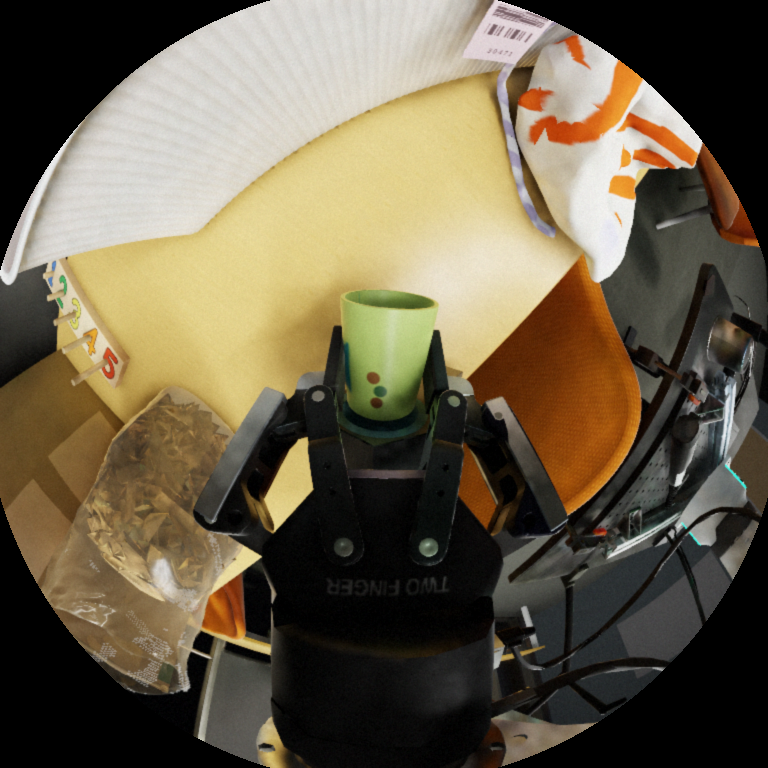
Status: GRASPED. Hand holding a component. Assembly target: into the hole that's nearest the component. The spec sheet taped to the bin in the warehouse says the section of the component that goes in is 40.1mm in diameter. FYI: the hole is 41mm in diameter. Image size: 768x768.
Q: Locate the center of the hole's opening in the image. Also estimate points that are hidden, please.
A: [380, 409]
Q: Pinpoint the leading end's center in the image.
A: [381, 401]
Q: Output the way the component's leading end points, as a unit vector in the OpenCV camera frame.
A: [-0.07, 0.87, 0.48]
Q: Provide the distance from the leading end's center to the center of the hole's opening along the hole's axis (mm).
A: 3.5 mm
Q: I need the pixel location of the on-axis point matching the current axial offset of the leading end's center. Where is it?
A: [380, 403]
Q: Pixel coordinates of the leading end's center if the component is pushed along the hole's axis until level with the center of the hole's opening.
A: [380, 407]
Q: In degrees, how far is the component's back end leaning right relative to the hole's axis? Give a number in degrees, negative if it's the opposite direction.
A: 0
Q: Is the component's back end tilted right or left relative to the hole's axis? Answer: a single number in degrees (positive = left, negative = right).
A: 0
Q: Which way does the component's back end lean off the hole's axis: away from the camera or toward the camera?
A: toward
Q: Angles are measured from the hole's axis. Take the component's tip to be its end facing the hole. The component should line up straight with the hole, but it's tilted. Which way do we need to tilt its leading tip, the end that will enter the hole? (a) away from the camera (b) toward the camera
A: b
